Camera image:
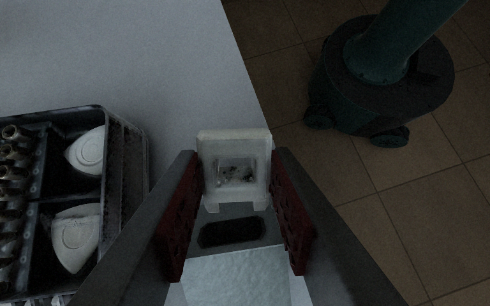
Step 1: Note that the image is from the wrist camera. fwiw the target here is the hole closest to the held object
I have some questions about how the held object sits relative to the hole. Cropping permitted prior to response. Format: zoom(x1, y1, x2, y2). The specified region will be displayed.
zoom(180, 110, 350, 280)
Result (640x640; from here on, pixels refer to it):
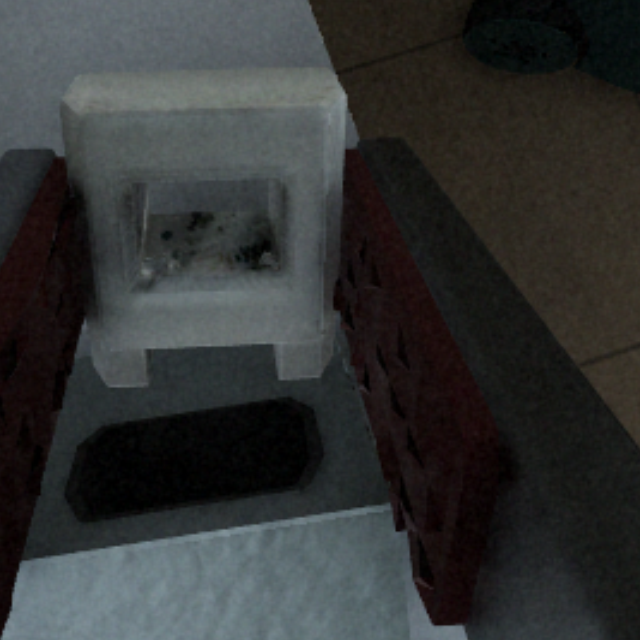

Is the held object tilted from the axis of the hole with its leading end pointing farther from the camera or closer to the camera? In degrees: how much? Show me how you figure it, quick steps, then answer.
If it were straight, the held object would be seen about 60° from end-on
It's seen about 51° from end-on
Its back end leans 60 - 51 = 9° closer to the camera, so its leading end points farther from the camera
Answer: Farther, 9 degrees

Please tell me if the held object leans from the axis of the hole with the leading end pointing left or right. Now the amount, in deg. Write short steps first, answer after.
Leading end at (214, 359)
30 mm back along its center line: (203, 114)
If it were straight, that would be at (171, 107)
The difference has a component of 28.5 px right
At about 9.79 px/mm, that's 28.5 / 9.79 = 2.9 mm
Its back end leans asin(2.9 / 30) = 6° that way, so its leading end points left
Answer: Left, 6 degrees

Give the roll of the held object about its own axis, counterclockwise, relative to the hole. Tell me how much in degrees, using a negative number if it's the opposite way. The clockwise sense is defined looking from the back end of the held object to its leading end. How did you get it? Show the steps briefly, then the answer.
Across its leading end, its midline runs from (100, 364) to (326, 354)
Matched to the hole, that would run from (100, 365) to (326, 353)
So it's rolled about 1° clockwise
Answer: -1

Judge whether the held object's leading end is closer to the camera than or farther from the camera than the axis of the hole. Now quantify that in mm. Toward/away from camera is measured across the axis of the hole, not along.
Closer, 2.1 mm

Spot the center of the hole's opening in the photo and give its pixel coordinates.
(195, 453)

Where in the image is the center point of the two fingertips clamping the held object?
(209, 219)

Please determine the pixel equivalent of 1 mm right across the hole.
8.2

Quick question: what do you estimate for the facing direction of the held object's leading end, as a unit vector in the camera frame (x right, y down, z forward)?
[0.02, 0.92, 0.39]

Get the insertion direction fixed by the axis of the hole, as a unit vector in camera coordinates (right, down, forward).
[0.14, 0.96, 0.26]

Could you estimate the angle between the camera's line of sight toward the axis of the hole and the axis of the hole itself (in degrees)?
53 degrees

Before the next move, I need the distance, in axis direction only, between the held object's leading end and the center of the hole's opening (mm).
13.4 mm

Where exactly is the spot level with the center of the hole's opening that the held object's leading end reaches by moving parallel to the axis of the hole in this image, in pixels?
(230, 457)

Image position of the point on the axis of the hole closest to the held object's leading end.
(177, 357)
